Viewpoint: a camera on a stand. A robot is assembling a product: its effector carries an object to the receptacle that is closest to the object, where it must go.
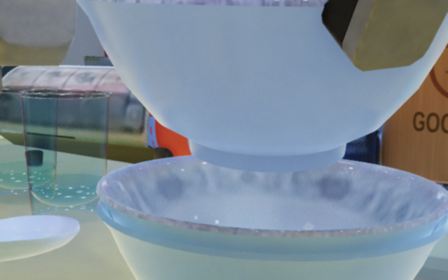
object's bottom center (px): (266, 147)
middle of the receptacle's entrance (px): (270, 181)
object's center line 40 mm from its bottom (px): (270, 21)
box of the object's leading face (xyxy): [189, 128, 345, 172]
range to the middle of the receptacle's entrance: 19.2 cm
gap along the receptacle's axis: 12.1 mm
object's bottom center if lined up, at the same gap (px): (271, 145)
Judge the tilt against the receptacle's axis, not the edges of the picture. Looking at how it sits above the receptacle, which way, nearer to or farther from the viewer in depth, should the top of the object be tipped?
Away from the viewer
